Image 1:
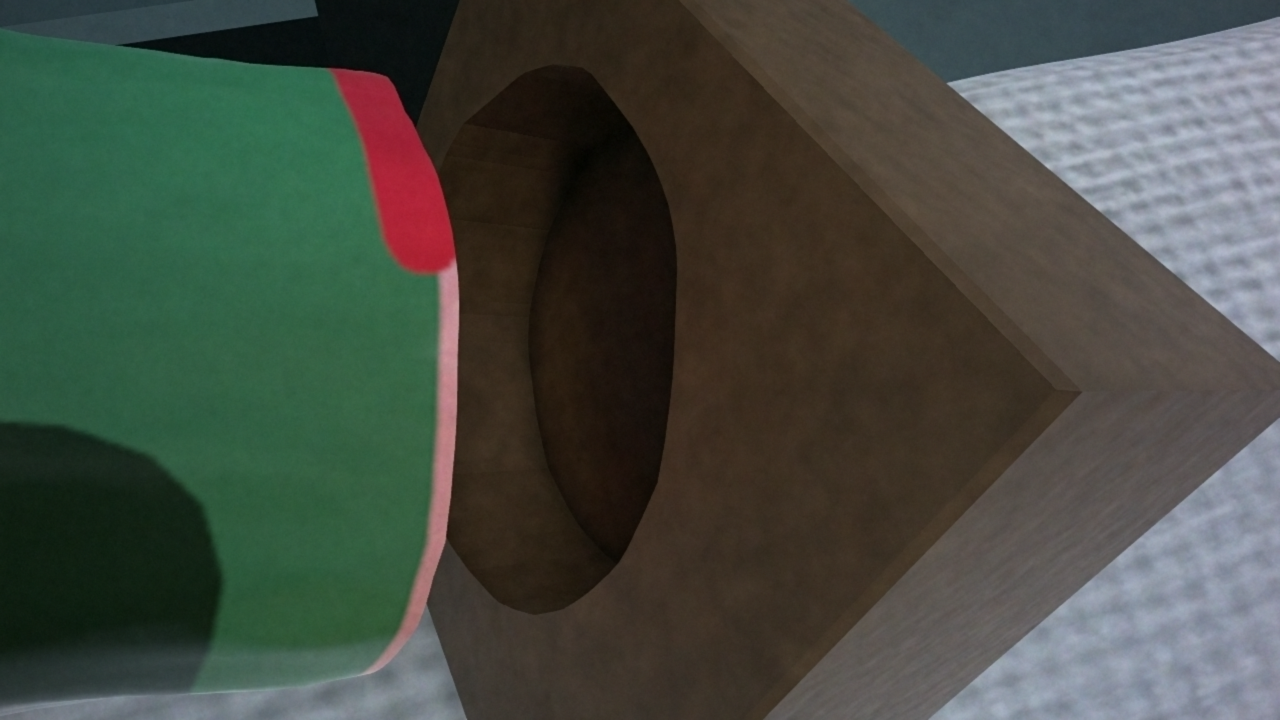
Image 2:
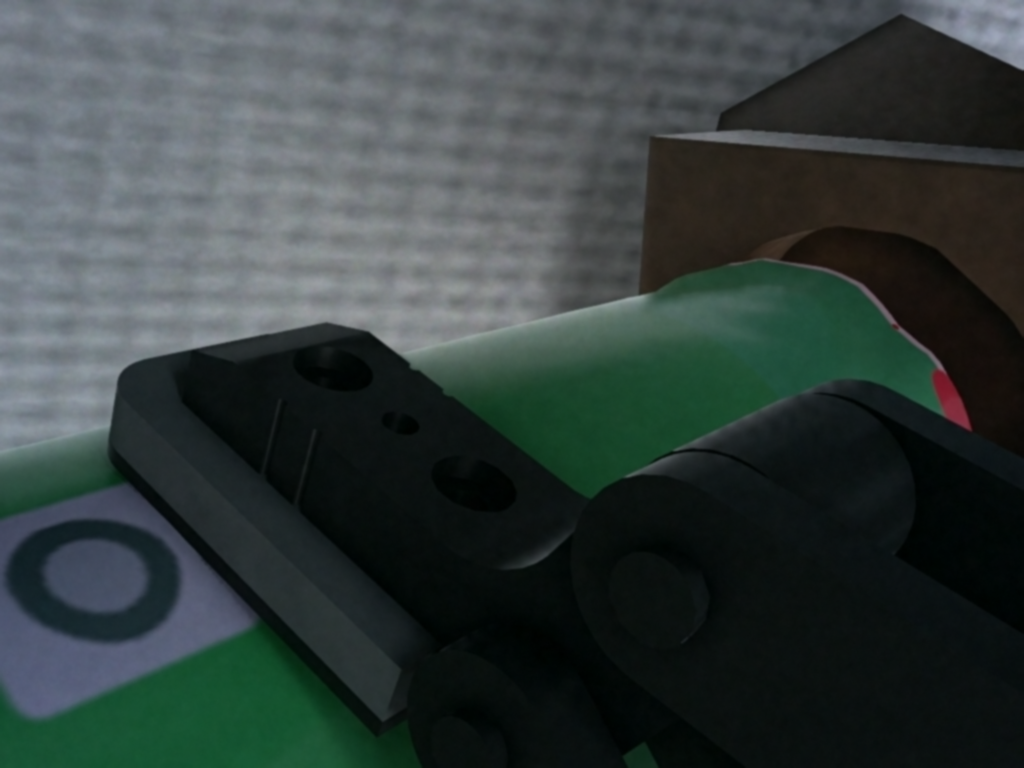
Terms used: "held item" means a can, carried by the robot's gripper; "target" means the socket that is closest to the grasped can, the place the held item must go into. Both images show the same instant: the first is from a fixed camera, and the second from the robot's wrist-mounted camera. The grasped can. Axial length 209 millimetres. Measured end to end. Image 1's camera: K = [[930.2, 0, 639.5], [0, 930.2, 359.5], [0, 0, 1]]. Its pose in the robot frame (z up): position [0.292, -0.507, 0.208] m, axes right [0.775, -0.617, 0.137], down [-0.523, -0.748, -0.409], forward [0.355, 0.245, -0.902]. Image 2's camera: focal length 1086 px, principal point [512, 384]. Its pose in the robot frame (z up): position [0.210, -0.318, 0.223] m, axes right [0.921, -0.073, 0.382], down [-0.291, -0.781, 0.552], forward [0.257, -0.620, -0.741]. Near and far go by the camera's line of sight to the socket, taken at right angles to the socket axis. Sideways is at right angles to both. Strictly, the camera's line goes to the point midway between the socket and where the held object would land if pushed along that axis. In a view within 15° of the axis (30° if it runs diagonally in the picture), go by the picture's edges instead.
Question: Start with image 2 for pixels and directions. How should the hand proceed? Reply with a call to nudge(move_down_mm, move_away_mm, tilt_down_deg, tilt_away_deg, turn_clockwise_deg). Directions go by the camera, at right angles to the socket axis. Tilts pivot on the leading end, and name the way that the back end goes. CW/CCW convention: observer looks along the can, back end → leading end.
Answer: nudge(0.4, -4.8, 1, -1, 0)
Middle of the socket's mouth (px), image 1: [512, 338]
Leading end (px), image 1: [347, 371]
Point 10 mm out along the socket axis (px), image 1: [446, 336]
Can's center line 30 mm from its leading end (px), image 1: [66, 372]
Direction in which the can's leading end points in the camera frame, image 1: [0.81, 0.00, 0.59]
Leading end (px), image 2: [776, 449]
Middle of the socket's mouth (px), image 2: [845, 411]
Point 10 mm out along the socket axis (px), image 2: [825, 422]
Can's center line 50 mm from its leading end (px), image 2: [629, 526]
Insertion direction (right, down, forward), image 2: [0.62, -0.21, 0.76]
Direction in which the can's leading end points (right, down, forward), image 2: [0.63, -0.19, 0.75]
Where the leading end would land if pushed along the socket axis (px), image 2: [825, 420]
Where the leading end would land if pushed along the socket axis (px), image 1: [509, 372]
